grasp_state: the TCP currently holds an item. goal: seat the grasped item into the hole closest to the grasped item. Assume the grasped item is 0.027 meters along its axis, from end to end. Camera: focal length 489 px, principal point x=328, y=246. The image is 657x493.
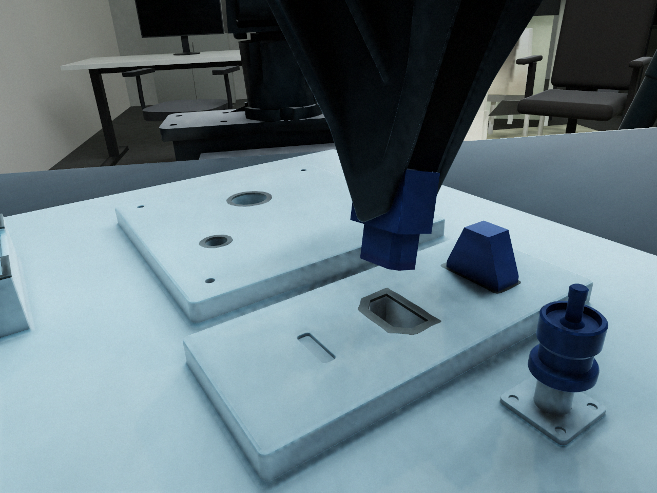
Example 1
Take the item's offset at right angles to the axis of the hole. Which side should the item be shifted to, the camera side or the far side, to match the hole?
The camera side, 2.4 mm.
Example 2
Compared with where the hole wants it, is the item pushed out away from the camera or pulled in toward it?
Pushed out
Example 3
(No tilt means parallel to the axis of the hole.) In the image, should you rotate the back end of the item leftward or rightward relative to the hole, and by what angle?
Leftward, 7°
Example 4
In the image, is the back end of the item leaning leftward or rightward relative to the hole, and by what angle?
Rightward, 7°
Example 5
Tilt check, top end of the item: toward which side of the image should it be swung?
Left
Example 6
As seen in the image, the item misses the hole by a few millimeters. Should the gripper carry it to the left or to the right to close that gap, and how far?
To the right, 2.8 mm
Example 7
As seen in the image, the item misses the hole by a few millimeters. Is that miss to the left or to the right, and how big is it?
To the left, 2.8 mm
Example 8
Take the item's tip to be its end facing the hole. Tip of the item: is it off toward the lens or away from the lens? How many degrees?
Toward the lens, 15°
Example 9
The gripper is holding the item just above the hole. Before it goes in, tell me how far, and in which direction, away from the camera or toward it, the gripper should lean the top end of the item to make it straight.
15 degrees, toward the camera
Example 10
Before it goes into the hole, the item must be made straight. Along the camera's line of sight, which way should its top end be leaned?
Toward the camera
